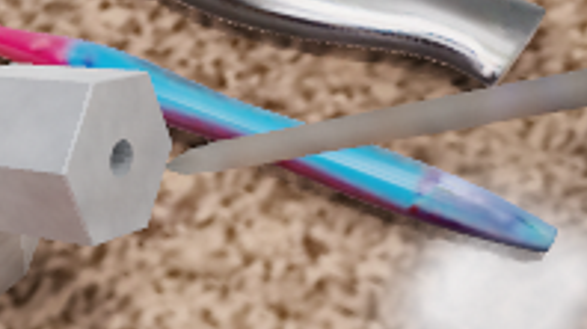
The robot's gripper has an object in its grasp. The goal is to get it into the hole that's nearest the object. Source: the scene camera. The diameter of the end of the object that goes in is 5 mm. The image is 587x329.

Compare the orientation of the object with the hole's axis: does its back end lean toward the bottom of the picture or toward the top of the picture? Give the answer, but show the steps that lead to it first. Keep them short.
Leading end at (167, 166)
50 mm back along its center line: (447, 112)
If it were straight, that would be at (463, 200)
The difference has a component of 84.4 px toward the top of the picture
At about 7.02 px/mm, that's 84.4 / 7.02 = 12.0 mm
Its back end leans asin(12.0 / 50) = 14° that way, so its leading end points toward the bottom of the picture
Answer: Up

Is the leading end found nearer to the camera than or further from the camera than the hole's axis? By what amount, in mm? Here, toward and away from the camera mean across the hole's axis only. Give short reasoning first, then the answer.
Leading end at (167, 166), hole at (121, 158)
Gap along the axis ≈ 4.5 mm
Pushed straight in, it lands at (144, 163)
Its miss has a component of 23.7 px further from the camera
Scale that way ≈ 3.23 px/mm
Offset = 23.7 / 3.23 = 7.3 mm
Answer: 7.3 mm further

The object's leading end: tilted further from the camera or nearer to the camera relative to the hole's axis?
Further
